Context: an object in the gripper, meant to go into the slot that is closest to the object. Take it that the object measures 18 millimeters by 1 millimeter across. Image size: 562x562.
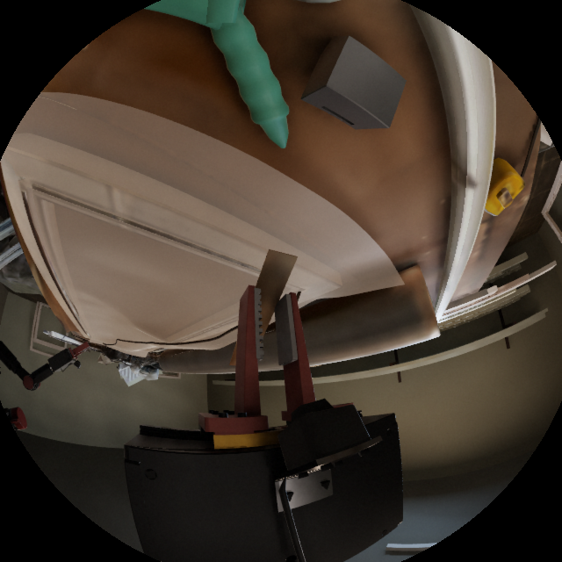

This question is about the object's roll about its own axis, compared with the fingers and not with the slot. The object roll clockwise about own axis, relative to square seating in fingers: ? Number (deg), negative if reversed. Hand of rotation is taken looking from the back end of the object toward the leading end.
-1
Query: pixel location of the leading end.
[283, 253]
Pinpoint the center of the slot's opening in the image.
[338, 115]
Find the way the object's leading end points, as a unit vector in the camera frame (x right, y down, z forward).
[0.35, -0.83, -0.43]
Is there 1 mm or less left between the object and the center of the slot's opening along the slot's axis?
No
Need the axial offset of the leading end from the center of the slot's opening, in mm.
83.6 mm
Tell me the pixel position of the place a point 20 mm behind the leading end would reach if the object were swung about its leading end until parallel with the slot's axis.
[272, 282]
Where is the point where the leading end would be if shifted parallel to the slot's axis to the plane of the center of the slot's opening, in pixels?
[338, 116]
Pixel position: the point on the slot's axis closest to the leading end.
[283, 253]
